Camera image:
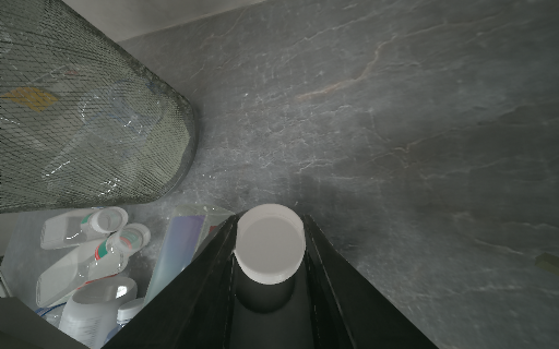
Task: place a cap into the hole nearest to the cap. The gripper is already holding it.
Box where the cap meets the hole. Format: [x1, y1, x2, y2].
[190, 160, 370, 340]
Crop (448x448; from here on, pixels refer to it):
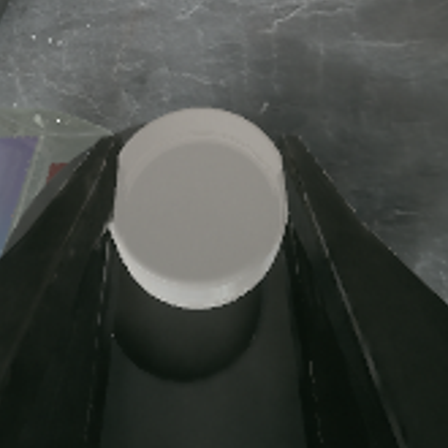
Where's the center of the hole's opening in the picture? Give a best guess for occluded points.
(187, 276)
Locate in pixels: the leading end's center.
(200, 211)
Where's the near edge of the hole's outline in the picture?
(172, 381)
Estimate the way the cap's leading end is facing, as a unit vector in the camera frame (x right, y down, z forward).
[-0.01, 0.69, 0.73]
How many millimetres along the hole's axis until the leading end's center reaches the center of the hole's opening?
Hard to tell when looking along the axis: about 21 to 35 mm. A side view would help.
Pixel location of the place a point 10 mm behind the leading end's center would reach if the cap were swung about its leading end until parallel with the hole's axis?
(203, 193)
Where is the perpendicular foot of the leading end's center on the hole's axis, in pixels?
(191, 245)
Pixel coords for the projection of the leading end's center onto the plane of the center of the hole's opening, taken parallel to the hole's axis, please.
(195, 245)
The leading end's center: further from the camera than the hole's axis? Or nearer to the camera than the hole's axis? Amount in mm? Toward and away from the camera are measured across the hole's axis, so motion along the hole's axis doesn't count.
8.0 mm further
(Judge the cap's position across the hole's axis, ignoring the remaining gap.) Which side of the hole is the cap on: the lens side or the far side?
the far side
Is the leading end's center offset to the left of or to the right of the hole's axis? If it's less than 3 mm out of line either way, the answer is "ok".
ok
